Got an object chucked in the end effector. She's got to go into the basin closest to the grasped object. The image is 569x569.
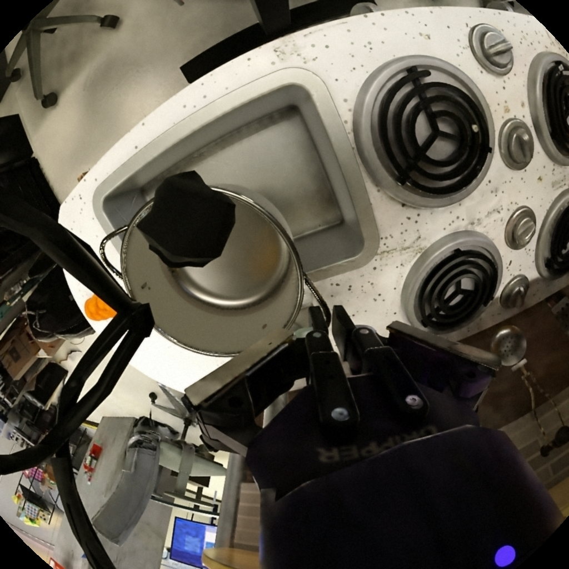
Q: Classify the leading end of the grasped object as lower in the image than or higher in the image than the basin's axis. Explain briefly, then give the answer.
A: Leading end at [225, 250], basin at [218, 220]
Gap along the axis ≈ 15.9 mm
Pushed straight in, it lands at [230, 242]
Its miss has a component of 23.1 px down in the image
Scale that way ≈ 1.03 px/mm
Offset = 23.1 / 1.03 = 22.4 mm
=> Lower
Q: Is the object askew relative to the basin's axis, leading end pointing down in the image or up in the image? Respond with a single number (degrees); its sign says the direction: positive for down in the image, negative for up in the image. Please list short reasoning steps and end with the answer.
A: Leading end at [225, 250]
50 mm back along its center line: [208, 279]
If it were straight, that would be at [208, 283]
The difference has a component of 3.8 px up in the image
At about 1.23 px/mm, that's 3.8 / 1.23 = 3.1 mm
Its back end leans asin(3.1 / 50) = 4° that way, so its leading end points down in the image
=> +4
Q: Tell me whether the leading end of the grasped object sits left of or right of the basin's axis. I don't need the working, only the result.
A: Right
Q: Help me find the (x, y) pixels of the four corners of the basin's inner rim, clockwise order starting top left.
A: [97, 203], [303, 78], [368, 253], [175, 317]
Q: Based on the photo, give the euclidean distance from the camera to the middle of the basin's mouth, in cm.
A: 22.7 cm
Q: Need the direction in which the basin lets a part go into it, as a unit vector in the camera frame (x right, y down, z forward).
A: [0.05, -0.56, 0.83]
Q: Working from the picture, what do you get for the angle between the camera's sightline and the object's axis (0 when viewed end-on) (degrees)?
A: 28°
